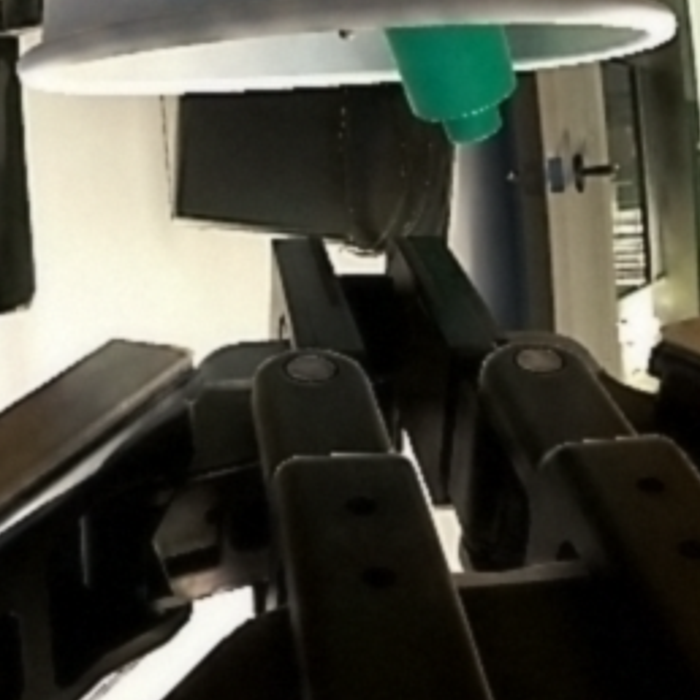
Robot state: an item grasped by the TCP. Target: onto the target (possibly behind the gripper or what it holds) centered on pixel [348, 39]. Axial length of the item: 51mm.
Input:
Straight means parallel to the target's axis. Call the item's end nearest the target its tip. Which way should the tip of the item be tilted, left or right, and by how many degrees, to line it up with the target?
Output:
Left, 3.3 degrees

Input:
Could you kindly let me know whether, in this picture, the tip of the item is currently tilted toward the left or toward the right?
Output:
The tip is tilted toward the right.

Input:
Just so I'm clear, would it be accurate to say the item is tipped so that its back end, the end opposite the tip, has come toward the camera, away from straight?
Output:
Yes

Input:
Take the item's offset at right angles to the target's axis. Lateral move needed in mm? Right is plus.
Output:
2 mm

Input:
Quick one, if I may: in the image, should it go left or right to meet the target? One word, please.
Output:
right

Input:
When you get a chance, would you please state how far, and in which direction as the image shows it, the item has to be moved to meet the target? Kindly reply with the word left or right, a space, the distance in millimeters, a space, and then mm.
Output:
right 2 mm
